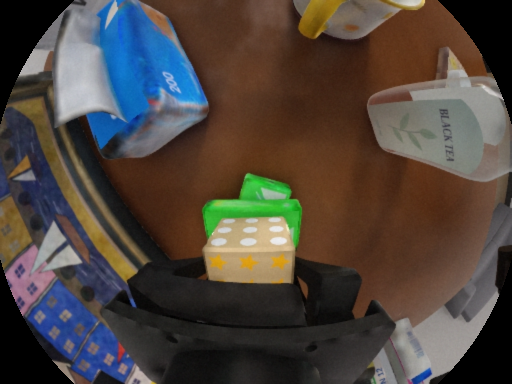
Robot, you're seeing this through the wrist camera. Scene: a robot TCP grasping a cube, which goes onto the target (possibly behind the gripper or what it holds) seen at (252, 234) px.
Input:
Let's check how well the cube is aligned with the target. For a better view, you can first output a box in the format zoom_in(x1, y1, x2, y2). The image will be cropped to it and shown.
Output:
zoom_in(190, 180, 360, 350)
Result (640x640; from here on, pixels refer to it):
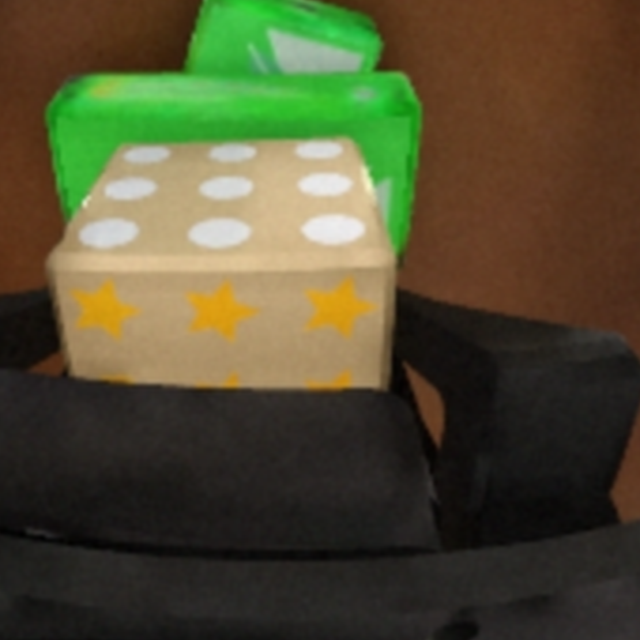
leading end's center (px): (240, 246)
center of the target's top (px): (233, 204)
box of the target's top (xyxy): [47, 111, 420, 278]
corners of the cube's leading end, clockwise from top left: (116, 142), (355, 135), (352, 334), (141, 337)
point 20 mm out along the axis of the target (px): (229, 257)
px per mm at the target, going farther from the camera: 3.6
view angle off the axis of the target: 33°
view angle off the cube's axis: 29°
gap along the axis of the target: 5 mm
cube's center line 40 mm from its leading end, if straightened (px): (232, 373)
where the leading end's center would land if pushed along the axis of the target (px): (241, 233)
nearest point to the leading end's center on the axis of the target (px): (232, 217)

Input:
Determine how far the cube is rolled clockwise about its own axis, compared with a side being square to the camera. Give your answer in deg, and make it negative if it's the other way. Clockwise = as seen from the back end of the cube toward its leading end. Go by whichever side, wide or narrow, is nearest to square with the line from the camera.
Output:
-8

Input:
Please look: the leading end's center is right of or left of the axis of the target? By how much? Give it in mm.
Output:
right, 2 mm

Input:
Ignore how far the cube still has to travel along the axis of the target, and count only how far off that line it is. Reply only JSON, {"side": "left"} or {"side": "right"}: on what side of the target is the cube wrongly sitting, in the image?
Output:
{"side": "right"}

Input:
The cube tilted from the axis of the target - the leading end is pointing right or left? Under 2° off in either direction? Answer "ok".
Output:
ok

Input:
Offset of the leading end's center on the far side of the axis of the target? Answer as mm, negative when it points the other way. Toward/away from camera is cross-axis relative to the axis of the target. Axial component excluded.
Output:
8

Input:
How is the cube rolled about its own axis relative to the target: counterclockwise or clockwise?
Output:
counterclockwise

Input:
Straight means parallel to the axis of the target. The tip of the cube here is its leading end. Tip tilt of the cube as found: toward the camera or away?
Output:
As found, the tip is tilted 8° away from the camera.
